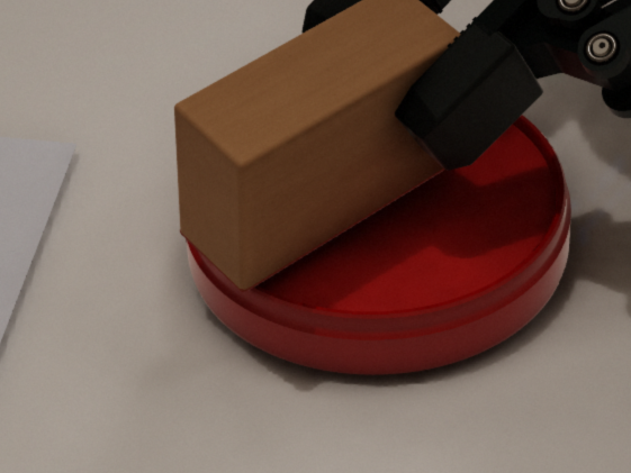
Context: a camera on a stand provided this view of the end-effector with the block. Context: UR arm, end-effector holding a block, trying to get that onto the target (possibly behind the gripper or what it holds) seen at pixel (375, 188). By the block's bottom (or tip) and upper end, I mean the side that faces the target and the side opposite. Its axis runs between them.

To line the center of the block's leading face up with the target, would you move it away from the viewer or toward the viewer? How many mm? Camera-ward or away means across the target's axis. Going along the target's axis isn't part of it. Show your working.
Bottom at [317, 199], target at [375, 188]
Gap along the axis ≈ 3.1 mm
Pushed straight on, it lands at [318, 213]
Its miss has a component of 23.0 px toward the viewer
Scale that way ≈ 3.9 px/mm
Offset = 23.0 / 3.9 = 5.9 mm
So: 5.9 mm away
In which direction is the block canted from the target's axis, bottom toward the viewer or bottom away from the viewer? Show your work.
If it were straight, the block would be seen about 50° from end-on
It's seen about 42° from end-on
Its upper end leans 50 - 42 = 8° toward the viewer, so its bottom points away from the viewer
So: Away
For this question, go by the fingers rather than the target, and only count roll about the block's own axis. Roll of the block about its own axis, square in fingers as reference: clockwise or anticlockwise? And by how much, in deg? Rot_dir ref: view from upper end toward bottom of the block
1 deg anticlockwise
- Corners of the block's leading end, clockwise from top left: [177, 233], [387, 110], [453, 166], [242, 296]
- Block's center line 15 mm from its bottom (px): [319, 135]
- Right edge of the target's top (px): [566, 179]
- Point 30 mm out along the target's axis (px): [371, 41]
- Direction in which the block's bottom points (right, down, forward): [-0.01, 0.63, 0.78]
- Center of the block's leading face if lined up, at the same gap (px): [375, 173]
